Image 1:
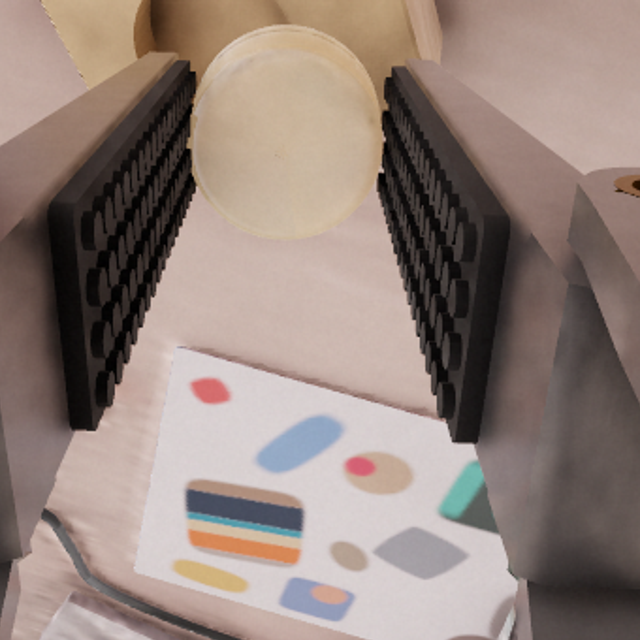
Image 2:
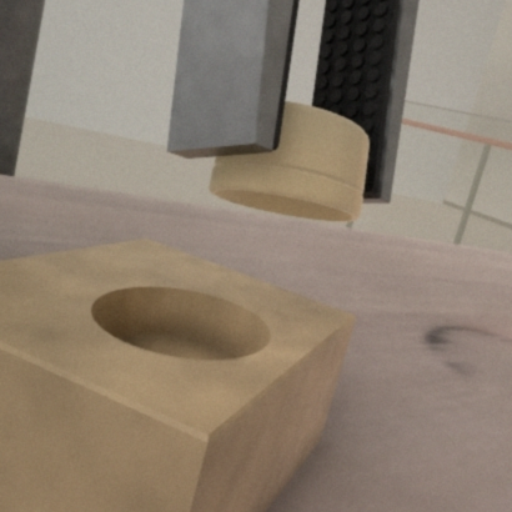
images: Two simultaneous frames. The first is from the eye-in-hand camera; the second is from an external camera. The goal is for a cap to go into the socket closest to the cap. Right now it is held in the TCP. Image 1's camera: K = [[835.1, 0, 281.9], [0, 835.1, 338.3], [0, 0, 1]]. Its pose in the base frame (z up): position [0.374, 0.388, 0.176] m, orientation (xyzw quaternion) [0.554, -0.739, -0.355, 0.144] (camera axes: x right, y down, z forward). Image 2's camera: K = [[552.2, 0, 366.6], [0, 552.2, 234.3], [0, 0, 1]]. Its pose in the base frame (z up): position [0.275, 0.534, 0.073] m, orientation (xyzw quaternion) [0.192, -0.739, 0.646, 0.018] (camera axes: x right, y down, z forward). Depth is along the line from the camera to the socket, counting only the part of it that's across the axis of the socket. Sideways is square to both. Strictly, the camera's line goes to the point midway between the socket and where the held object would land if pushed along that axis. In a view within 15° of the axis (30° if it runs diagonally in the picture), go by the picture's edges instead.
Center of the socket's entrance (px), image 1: [214, 51]
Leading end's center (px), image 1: [286, 120]
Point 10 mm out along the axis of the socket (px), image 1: [200, 76]
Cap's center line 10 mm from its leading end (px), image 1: [285, 138]
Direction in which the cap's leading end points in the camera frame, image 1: [0.02, -0.50, 0.87]
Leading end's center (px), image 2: [285, 206]
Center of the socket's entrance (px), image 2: [186, 319]
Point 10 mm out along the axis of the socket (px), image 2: [198, 266]
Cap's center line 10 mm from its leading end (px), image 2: [294, 158]
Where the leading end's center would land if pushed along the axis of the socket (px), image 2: [257, 310]
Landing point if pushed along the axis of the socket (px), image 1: [307, 59]
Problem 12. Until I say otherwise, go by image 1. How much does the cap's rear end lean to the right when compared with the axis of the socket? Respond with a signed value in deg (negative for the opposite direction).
3
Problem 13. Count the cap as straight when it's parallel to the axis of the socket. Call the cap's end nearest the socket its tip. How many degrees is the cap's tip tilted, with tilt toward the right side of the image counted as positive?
-3°
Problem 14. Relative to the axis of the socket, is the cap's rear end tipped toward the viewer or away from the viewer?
Toward
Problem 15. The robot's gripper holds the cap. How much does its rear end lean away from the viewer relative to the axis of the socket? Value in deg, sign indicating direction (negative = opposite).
-17
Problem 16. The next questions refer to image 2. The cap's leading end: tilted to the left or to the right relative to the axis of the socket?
Right
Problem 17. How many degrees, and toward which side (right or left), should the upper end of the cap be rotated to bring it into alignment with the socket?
3° to the right
